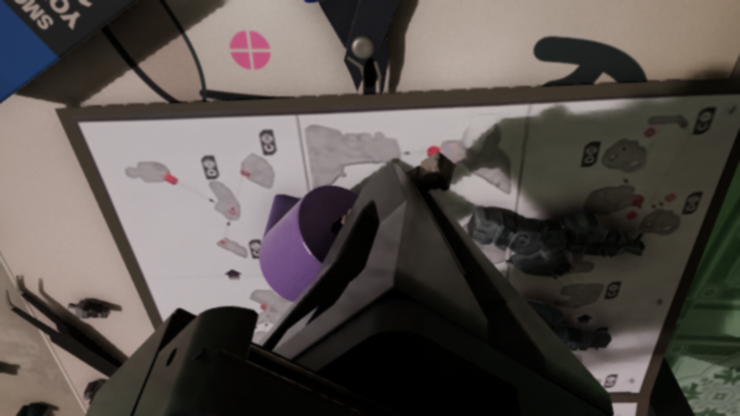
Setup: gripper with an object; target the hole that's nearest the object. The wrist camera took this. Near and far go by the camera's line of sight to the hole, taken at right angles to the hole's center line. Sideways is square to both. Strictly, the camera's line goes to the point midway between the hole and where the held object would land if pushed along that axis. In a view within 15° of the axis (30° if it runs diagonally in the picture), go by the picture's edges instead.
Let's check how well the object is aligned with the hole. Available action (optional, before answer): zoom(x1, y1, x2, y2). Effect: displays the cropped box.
zoom(290, 180, 390, 280)
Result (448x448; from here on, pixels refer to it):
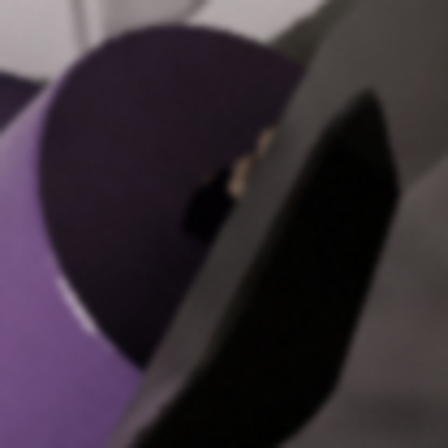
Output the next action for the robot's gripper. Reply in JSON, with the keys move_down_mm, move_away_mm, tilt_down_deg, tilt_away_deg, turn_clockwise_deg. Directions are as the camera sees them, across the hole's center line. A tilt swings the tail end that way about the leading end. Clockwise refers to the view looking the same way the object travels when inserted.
{"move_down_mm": 0.2, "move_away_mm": -3.0, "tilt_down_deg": -6, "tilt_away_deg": 0, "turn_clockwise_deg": 0}
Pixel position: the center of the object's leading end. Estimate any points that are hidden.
[272, 181]
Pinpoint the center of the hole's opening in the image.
[234, 215]
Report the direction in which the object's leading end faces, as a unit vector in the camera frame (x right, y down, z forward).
[-0.60, 0.35, 0.73]
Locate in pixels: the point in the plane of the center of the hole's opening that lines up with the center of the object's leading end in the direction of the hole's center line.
[256, 194]
